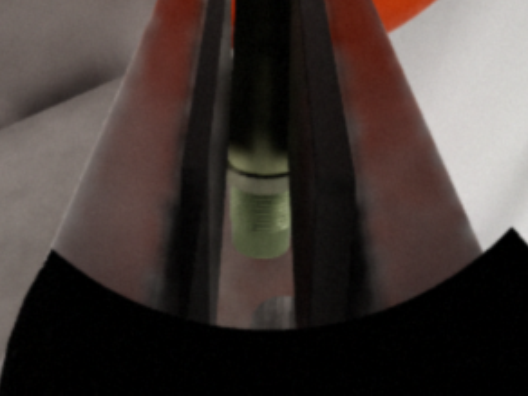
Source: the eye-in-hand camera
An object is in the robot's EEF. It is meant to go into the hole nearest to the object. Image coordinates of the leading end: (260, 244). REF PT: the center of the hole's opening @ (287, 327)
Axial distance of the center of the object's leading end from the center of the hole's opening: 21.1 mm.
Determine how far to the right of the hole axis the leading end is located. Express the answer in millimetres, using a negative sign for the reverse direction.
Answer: -4.9
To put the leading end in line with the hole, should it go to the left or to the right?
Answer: Right
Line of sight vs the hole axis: 37 deg
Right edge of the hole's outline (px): (324, 332)
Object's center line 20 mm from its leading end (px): (263, 112)
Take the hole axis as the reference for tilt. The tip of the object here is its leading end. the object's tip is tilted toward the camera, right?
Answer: yes
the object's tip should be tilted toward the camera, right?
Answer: no
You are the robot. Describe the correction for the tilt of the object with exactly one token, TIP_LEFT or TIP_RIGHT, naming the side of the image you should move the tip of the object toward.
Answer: TIP_LEFT
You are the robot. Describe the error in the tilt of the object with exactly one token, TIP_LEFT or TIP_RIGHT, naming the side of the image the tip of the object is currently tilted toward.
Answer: TIP_RIGHT
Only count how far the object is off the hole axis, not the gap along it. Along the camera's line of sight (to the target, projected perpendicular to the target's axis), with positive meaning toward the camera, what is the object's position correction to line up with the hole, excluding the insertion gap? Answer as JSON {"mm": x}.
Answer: {"mm": -2.9}
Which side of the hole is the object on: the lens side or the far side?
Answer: the lens side
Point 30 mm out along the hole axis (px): (299, 188)
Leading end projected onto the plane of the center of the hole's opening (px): (255, 339)
